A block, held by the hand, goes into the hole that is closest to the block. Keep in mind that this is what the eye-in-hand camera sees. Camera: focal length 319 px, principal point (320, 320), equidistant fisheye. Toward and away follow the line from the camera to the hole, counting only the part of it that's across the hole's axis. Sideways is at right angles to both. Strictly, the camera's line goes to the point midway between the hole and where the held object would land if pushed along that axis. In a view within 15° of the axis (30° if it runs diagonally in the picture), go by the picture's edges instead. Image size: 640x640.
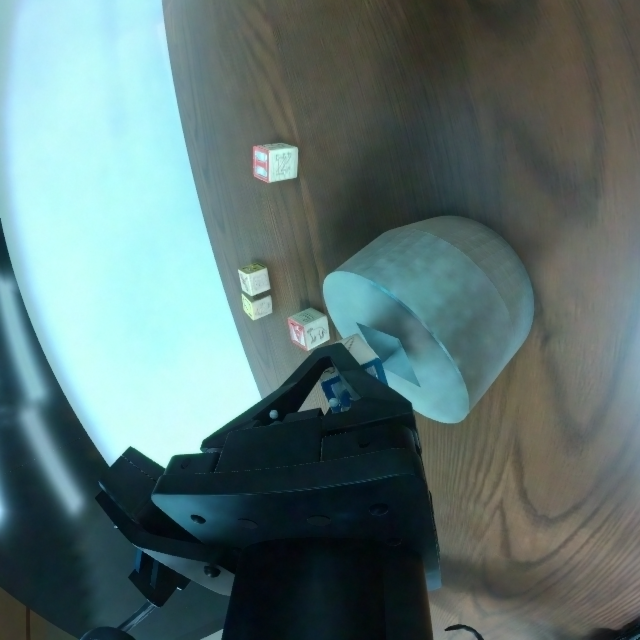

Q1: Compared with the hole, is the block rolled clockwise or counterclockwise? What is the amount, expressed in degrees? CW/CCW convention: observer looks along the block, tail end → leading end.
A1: counterclockwise, 1°

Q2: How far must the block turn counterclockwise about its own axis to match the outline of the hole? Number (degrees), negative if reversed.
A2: -1

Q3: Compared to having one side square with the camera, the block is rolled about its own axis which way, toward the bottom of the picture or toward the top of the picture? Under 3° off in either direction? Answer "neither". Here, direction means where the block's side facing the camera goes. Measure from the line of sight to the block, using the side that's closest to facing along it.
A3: down

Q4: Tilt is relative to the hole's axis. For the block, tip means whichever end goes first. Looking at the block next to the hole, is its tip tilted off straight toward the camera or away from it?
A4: Its tip is tilted off toward the camera.

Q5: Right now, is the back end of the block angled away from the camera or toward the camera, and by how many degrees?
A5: Away from the camera, 7 degrees

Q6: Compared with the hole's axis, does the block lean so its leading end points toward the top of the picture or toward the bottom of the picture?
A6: down

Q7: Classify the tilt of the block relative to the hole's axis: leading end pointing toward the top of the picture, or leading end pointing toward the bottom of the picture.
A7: down

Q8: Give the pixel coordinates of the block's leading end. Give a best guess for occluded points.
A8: (376, 366)

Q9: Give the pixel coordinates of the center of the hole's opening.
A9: (388, 354)

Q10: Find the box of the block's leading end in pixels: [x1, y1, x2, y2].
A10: [359, 331, 393, 402]

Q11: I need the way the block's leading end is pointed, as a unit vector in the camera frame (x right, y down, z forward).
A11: [0.92, -0.39, 0.07]

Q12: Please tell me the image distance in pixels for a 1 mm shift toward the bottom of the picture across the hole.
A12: 1.9

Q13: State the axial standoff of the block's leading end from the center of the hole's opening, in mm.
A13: 9.5 mm

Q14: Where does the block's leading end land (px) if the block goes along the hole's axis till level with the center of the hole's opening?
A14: (388, 354)
